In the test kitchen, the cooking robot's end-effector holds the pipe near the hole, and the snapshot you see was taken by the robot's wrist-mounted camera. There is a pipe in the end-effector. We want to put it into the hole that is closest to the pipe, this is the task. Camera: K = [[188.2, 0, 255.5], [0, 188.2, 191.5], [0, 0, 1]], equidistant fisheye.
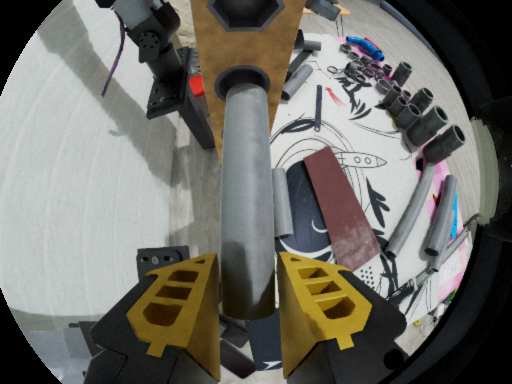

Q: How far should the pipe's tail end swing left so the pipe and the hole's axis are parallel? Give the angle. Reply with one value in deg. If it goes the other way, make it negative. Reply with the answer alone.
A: -5
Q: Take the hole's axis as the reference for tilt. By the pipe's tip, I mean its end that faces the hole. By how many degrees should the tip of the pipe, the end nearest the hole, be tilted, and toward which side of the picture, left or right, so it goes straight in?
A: 5° to the left
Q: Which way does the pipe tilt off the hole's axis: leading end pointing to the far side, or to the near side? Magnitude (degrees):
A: 2 degrees to the near side
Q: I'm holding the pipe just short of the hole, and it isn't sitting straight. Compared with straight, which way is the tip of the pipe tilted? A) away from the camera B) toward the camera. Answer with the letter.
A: B
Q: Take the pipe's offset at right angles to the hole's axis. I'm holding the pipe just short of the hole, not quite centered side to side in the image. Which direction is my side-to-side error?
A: Rightward.
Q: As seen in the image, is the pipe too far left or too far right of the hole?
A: Too far right
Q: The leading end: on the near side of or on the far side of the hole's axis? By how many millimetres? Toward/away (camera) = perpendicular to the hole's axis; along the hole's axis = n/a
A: 5.5 mm to the far side
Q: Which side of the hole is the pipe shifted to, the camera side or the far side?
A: The far side, 5.5 mm.
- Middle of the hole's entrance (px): (242, 86)
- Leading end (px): (246, 97)
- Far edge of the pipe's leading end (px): (248, 109)
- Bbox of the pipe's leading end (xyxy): [226, 82, 266, 109]
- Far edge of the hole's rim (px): (244, 102)
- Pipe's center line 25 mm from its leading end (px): (246, 127)
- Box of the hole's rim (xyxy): [218, 68, 265, 102]
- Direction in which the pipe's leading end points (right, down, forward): [-0.02, -0.97, 0.25]
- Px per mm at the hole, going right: 1.5
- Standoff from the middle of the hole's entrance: 4.8 mm
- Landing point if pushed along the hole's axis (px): (246, 92)
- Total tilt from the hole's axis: 5 degrees
